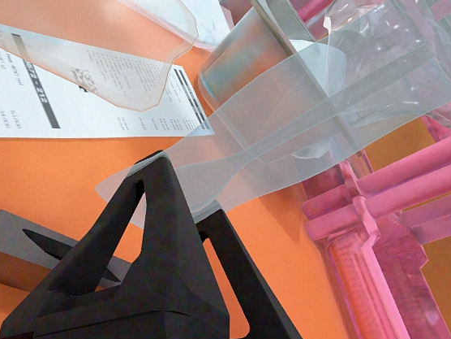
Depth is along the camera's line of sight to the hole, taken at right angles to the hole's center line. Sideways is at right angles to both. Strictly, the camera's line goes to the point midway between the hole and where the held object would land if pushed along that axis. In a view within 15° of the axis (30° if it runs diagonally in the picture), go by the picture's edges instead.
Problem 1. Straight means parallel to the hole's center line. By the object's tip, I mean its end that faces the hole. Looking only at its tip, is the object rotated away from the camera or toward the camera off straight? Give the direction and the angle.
Toward the camera, 9°

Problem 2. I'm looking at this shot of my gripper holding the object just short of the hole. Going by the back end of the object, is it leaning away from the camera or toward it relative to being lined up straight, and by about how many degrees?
Away from the camera, 9°

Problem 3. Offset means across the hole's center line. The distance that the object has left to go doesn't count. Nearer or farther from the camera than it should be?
farther

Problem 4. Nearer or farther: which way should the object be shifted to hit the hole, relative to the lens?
Nearer
